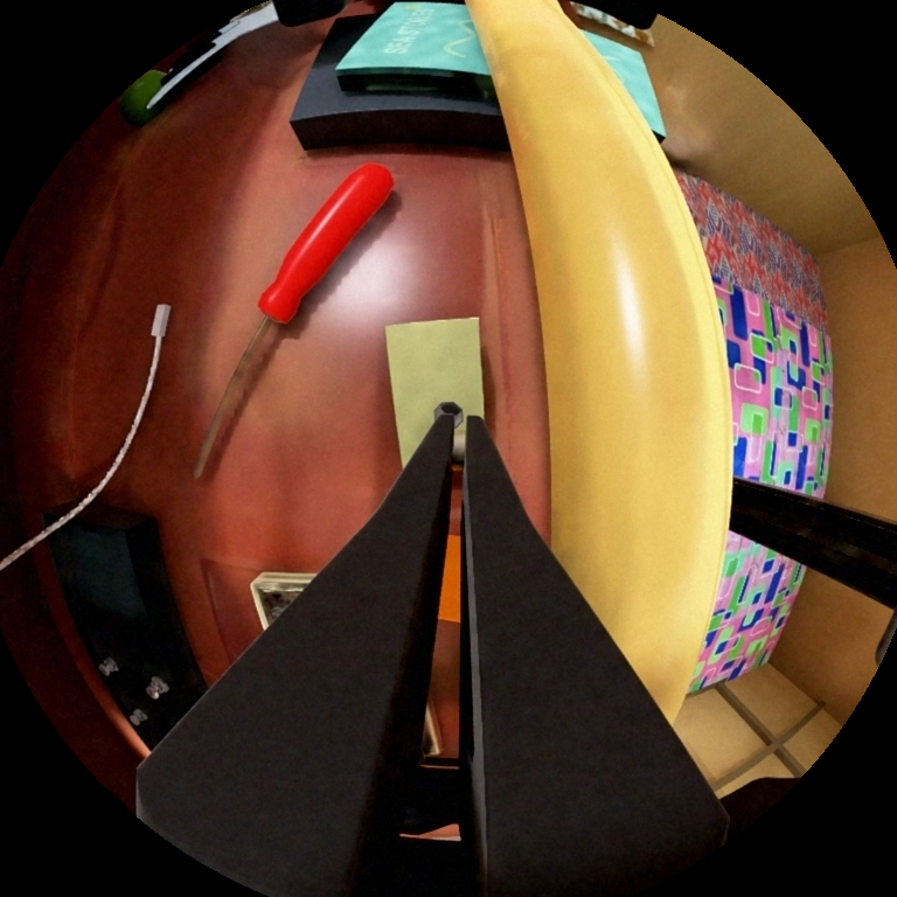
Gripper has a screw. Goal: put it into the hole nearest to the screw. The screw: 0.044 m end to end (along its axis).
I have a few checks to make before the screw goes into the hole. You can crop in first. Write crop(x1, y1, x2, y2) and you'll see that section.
crop(390, 400, 540, 550)
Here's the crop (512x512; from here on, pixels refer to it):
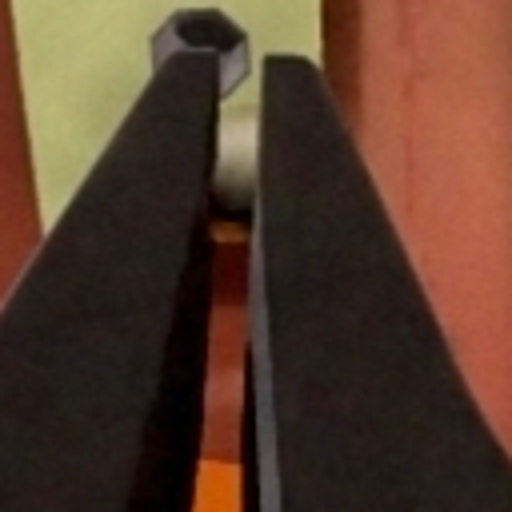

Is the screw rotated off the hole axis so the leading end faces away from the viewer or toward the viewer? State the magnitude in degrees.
17° away

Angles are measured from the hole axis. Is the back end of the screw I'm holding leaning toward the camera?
Yes.

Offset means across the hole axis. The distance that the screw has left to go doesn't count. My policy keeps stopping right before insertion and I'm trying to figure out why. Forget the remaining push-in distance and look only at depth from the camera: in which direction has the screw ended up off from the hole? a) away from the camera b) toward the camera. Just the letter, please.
a
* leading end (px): (242, 144)
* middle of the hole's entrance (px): (200, 55)
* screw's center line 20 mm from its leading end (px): (238, 168)
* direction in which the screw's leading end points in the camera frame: [0.05, -0.11, 0.99]
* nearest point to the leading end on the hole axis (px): (181, 118)
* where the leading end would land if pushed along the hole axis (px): (252, 78)
